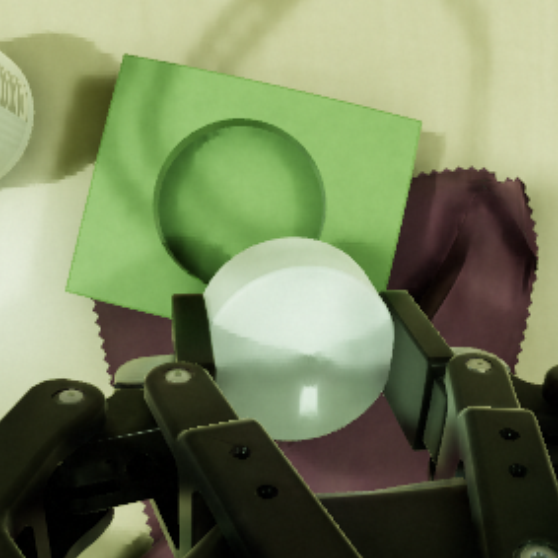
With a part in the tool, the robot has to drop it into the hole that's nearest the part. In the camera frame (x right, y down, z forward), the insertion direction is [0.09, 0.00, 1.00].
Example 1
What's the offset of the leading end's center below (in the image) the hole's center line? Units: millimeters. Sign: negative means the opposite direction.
+31.2

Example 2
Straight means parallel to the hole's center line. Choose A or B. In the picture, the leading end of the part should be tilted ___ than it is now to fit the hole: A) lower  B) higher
A

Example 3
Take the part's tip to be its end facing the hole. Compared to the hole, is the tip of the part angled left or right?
Left.

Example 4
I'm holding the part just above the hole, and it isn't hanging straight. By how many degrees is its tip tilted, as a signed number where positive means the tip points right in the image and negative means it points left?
-7°

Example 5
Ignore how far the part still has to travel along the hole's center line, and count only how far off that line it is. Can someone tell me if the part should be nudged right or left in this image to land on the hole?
It should be nudged left.
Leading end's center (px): [287, 323]
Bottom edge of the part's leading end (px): [281, 401]
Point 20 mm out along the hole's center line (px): [236, 196]
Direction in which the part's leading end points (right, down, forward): [-0.04, -0.37, 0.93]

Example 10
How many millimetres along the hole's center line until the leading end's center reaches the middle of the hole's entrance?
Can't tell exactly when looking along the axis: about 21 to 41 mm. A look from the side would help.
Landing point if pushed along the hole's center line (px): [284, 317]
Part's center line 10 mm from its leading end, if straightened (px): [289, 327]
